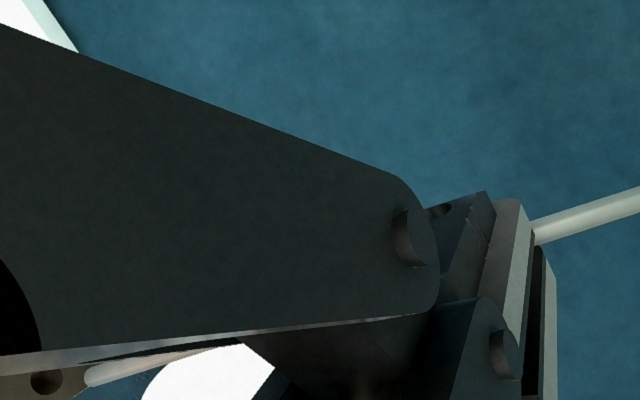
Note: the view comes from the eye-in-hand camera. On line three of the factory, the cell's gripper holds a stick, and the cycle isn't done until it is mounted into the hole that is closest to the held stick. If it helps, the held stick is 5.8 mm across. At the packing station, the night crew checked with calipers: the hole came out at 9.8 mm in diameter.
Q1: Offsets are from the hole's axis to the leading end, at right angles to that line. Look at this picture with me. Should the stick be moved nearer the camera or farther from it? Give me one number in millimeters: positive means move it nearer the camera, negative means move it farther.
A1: +4 mm
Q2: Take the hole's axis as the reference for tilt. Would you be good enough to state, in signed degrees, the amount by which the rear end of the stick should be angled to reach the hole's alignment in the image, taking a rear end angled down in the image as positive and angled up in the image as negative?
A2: -7.3°
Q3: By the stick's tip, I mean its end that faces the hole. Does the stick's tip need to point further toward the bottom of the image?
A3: Yes
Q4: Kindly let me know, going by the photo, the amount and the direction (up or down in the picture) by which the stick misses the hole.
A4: Down, 6 mm
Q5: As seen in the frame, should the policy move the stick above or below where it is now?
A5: Above
